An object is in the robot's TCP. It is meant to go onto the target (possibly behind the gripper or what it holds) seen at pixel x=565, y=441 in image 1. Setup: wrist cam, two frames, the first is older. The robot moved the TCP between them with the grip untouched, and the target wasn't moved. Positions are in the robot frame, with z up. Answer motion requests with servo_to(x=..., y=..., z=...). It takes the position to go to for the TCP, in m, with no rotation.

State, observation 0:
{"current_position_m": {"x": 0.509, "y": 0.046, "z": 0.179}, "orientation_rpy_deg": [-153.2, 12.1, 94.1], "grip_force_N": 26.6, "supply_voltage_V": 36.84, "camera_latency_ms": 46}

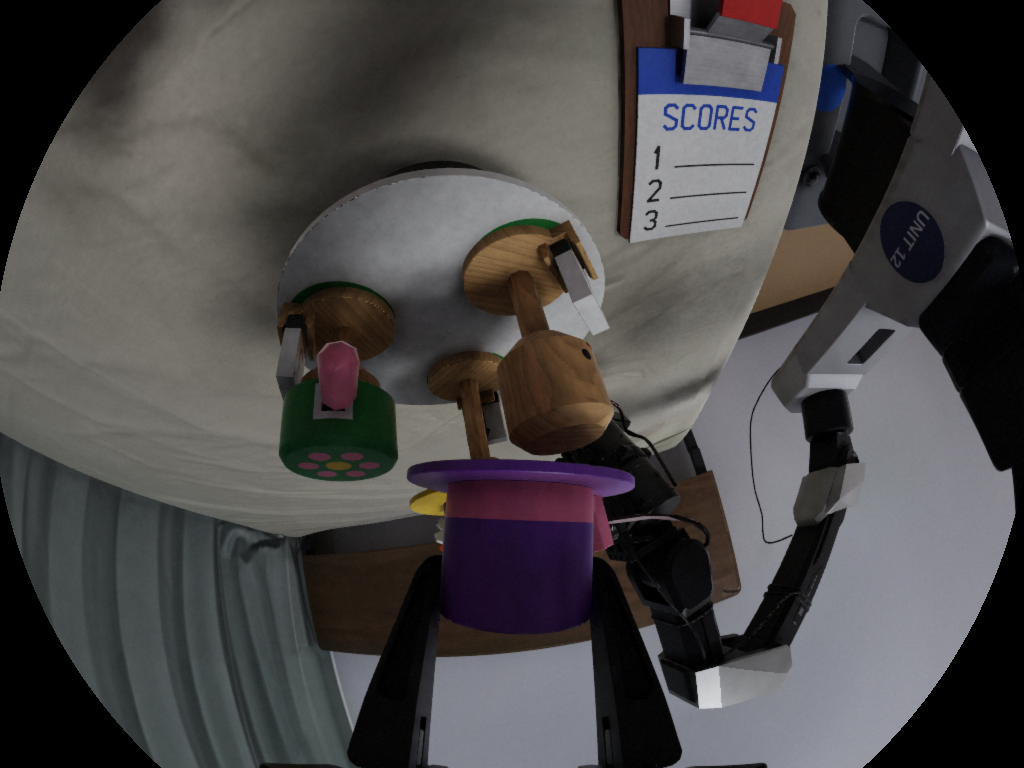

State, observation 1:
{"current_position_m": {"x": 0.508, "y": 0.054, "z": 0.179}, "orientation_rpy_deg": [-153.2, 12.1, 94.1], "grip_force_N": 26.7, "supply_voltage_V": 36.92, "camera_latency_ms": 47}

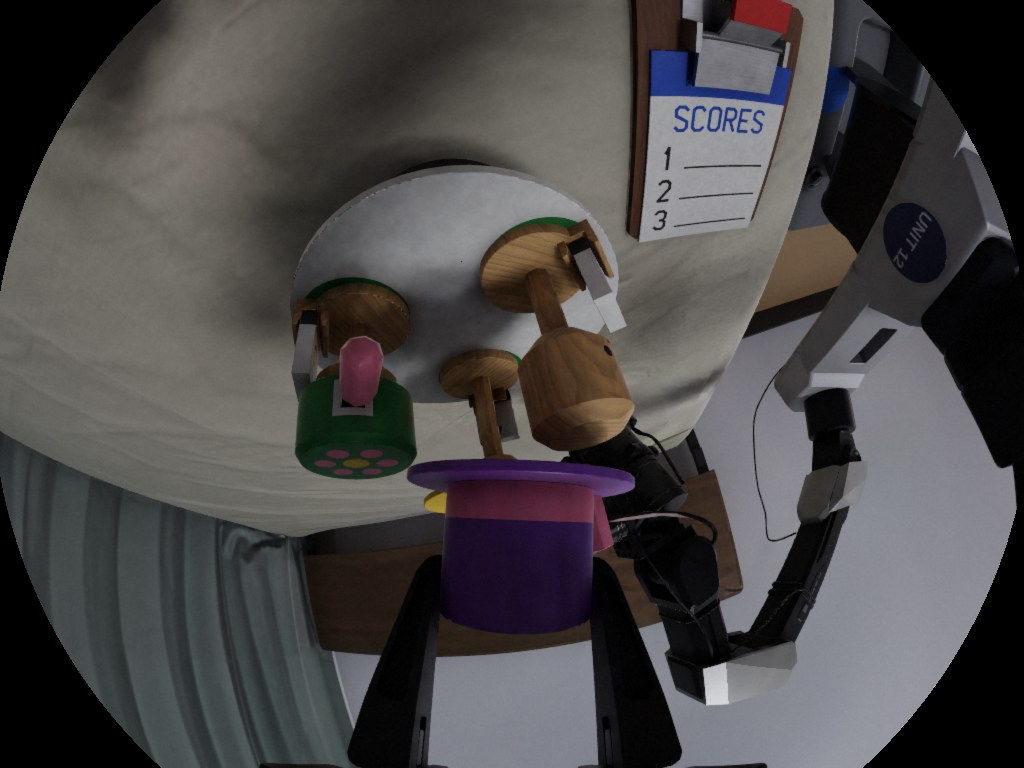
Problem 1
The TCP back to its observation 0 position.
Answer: servo_to(x=0.509, y=0.046, z=0.179)
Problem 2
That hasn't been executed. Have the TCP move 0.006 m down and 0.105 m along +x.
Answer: servo_to(x=0.613, y=0.054, z=0.173)
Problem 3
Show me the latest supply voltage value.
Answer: 36.92 V
